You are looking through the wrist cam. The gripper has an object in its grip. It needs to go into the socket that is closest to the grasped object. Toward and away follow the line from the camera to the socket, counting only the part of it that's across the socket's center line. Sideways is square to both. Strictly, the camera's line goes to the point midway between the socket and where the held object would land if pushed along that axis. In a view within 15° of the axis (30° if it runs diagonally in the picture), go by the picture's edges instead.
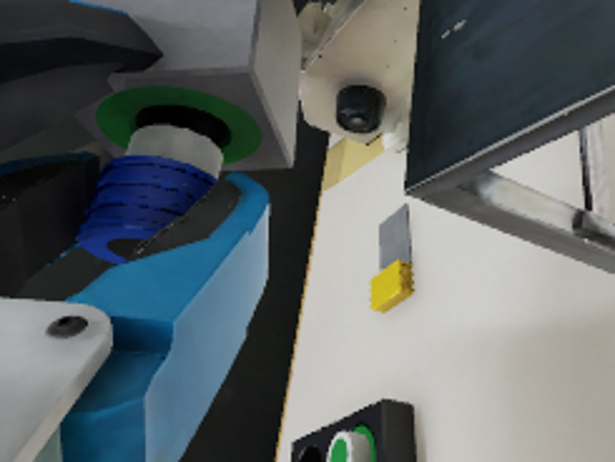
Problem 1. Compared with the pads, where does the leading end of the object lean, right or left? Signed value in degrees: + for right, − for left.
-1
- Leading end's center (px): (178, 147)
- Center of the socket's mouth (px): (181, 130)
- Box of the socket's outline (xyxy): [130, 105, 229, 152]
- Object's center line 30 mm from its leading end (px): (154, 226)
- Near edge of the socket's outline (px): (185, 106)
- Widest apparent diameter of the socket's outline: 99 px
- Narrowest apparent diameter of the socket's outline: 46 px
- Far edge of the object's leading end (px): (174, 167)
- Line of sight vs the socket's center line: 61 deg
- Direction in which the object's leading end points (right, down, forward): [0.08, -0.82, 0.57]
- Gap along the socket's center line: 7.1 mm
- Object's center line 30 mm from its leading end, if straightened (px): (164, 228)
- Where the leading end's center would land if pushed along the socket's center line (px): (181, 130)
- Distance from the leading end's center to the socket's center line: 0.2 mm
